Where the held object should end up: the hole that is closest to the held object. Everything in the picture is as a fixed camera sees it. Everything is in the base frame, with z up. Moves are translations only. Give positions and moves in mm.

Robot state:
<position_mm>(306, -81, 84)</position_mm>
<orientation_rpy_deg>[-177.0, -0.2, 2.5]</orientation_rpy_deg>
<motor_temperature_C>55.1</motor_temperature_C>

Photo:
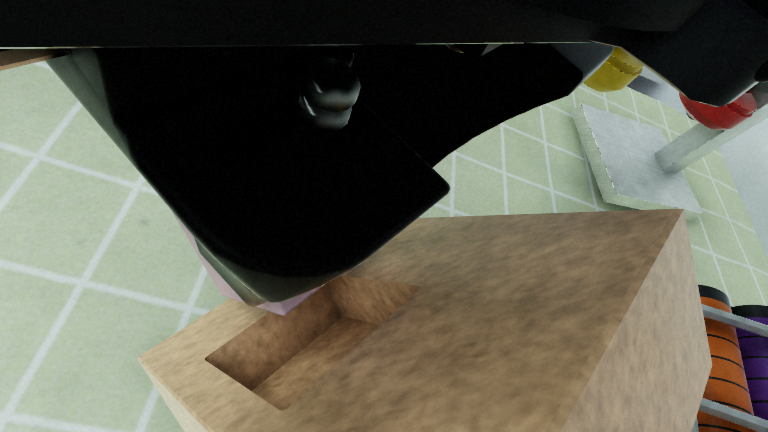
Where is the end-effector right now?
(306, -81, 84)
